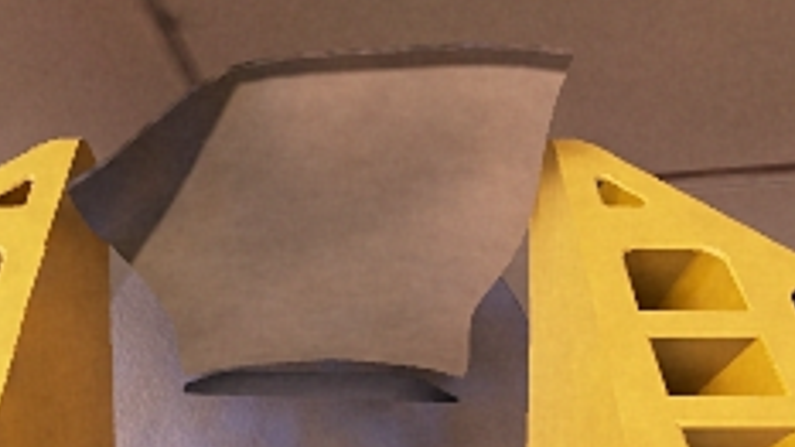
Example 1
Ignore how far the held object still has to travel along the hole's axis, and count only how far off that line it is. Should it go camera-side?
Yes.
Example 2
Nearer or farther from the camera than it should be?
farther
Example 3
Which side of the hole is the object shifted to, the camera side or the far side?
The far side, 2 mm.
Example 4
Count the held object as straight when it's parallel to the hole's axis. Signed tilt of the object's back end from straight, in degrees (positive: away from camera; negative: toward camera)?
-2.0°
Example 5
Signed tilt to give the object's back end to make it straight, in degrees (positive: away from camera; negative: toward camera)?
+2.0°
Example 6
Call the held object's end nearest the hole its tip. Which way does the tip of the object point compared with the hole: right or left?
Right
